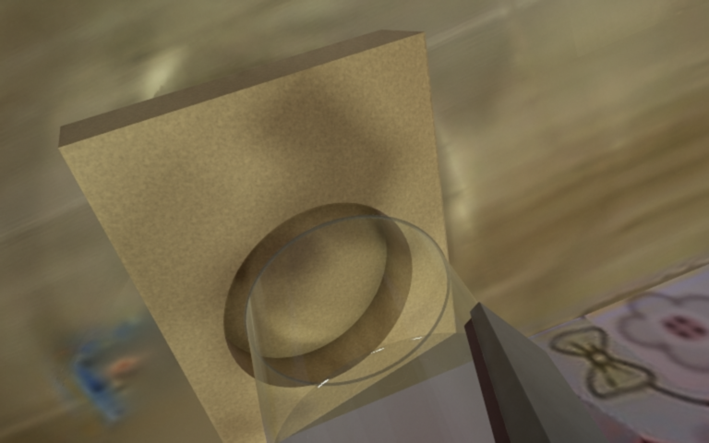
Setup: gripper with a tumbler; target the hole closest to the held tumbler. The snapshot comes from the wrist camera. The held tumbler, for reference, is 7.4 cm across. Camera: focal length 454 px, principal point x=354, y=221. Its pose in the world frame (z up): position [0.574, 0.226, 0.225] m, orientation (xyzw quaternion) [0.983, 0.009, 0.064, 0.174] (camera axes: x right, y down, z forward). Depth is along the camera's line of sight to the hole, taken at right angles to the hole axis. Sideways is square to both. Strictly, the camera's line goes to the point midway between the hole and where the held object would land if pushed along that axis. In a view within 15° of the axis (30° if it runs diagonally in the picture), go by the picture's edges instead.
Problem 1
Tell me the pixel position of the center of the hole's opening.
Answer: x=327, y=300

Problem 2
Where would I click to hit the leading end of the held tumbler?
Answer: x=352, y=307

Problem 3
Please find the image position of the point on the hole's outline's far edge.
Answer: x=374, y=350

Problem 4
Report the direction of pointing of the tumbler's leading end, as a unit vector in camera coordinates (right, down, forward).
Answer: [-0.27, -0.47, 0.84]

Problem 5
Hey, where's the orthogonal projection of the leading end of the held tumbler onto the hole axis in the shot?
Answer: x=340, y=315

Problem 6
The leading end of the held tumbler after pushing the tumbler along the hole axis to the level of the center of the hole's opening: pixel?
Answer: x=338, y=293

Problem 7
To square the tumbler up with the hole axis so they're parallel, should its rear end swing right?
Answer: yes

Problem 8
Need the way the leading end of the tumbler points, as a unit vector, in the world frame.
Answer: [-0.16, 0.15, -0.98]

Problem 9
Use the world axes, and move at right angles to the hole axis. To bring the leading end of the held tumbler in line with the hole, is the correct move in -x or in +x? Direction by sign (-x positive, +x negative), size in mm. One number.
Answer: 4.2

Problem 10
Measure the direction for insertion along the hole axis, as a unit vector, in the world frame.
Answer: [-0.38, 0.05, -0.92]

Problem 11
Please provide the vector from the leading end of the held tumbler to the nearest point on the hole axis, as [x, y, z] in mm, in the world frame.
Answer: [-4.2, -1.8, 1.6]
